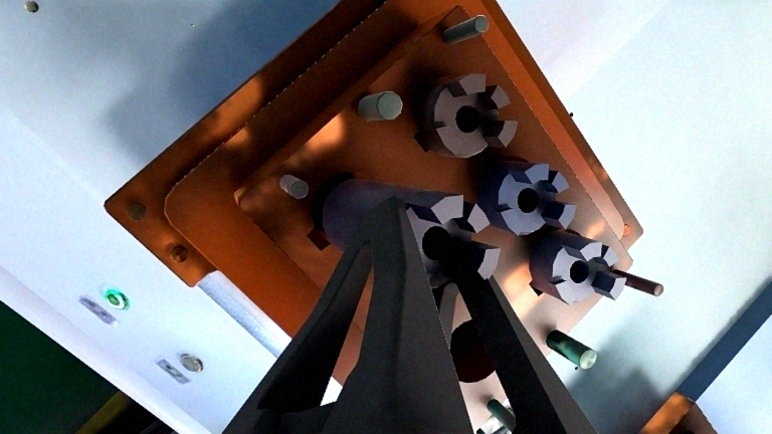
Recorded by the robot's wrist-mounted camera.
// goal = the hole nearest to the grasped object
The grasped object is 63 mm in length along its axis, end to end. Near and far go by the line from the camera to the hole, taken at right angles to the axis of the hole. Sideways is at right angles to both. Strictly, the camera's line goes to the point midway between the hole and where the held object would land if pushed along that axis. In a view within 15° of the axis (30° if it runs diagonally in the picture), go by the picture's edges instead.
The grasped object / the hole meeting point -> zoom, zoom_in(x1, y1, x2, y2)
zoom_in(290, 90, 520, 320)
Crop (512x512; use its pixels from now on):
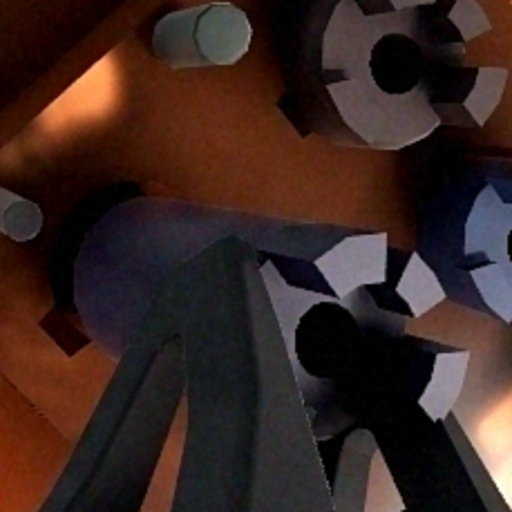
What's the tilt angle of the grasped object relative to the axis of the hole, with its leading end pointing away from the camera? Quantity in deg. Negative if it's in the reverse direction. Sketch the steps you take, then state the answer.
If it were straight, the grasped object would be seen about 18° from end-on
It's seen about 27° from end-on
Its rear end leans 27 - 18 = 9° away from the camera, so its leading end points towards the camera
Final answer: -9
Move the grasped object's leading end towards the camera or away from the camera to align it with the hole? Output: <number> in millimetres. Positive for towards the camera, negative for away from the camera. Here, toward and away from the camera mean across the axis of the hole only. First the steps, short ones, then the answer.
Leading end at [148, 281], hole at [125, 274]
Gap along the axis ≈ 5.2 mm
Pushed straight in, it lands at [140, 276]
Its miss has a component of 13.9 px away from the camera
Scale that way ≈ 5.62 px/mm
Offset = 13.9 / 5.62 = 2.5 mm
Final answer: +2.5
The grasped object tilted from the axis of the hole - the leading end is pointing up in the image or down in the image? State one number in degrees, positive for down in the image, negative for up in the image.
+5
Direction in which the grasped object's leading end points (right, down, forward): [-0.49, -0.14, 0.86]
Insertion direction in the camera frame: [-0.32, -0.15, 0.94]
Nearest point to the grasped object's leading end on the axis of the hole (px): [133, 278]
